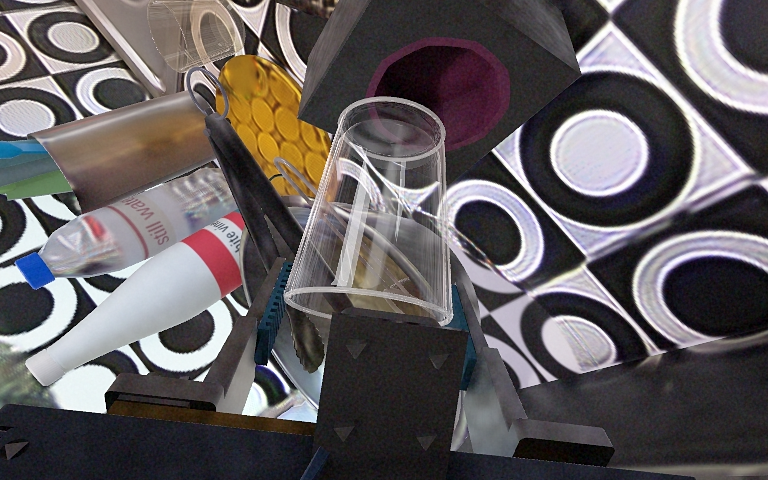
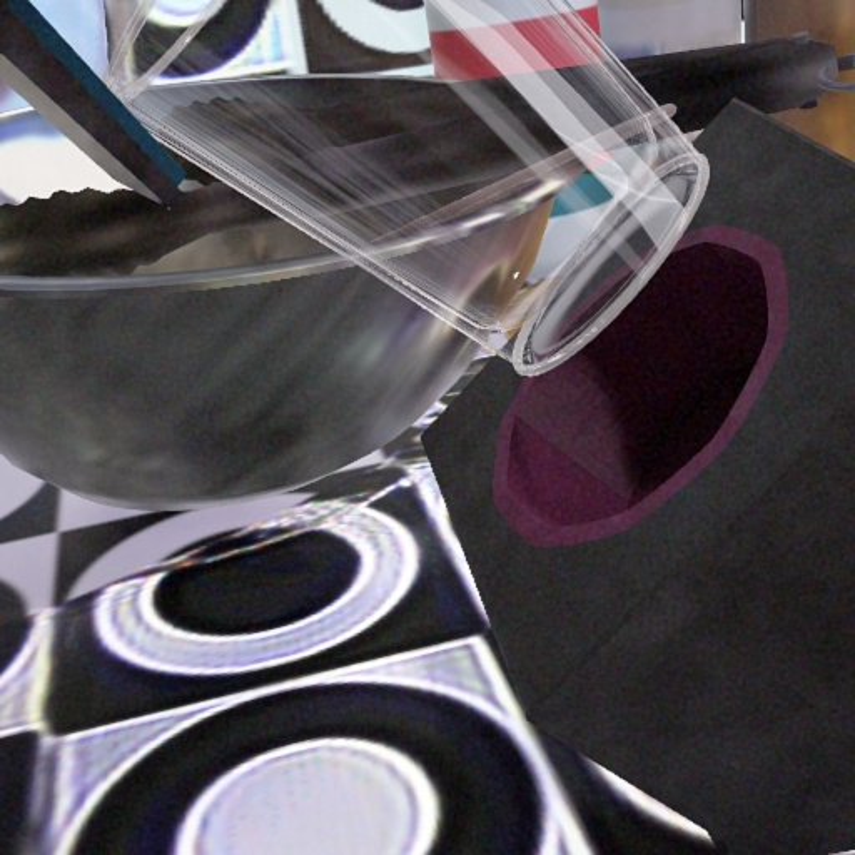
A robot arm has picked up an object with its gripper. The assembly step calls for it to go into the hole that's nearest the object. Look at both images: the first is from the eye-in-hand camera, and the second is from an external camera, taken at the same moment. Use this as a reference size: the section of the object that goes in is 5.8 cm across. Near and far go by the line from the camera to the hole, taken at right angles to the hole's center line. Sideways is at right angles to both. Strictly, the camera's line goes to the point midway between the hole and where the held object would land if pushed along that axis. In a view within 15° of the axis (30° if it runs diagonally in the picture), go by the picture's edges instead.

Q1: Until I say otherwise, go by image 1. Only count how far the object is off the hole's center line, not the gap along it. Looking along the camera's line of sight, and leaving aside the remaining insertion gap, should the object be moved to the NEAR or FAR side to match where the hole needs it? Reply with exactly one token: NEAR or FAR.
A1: NEAR

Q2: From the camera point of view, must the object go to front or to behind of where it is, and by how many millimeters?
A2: To front, 10.7 mm

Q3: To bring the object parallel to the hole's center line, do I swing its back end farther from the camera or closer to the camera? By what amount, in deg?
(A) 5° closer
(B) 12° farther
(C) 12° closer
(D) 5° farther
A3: C

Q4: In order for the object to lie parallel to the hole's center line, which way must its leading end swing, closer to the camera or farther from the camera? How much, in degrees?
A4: farther, 12°

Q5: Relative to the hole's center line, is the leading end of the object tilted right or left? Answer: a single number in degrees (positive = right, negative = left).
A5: 6

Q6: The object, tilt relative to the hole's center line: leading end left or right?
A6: right

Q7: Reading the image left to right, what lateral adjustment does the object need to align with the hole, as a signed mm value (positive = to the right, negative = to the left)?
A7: +21.9 mm

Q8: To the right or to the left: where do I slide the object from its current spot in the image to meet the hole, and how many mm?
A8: To the right, 21.9 mm
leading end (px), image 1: [391, 130]
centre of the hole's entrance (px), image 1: [437, 102]
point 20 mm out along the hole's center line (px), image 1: [439, 133]
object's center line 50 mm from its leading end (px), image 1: [378, 226]
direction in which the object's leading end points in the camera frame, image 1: [0.12, -0.93, 0.34]
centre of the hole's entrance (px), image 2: [627, 380]
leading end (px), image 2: [609, 267]
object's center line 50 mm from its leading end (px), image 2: [401, 90]
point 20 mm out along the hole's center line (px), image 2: [549, 315]
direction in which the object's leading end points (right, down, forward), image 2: [0.77, 0.60, 0.22]
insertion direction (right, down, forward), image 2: [0.73, 0.53, 0.43]
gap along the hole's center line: 0.0065 m
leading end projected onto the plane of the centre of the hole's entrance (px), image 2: [632, 288]
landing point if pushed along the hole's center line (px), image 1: [391, 121]
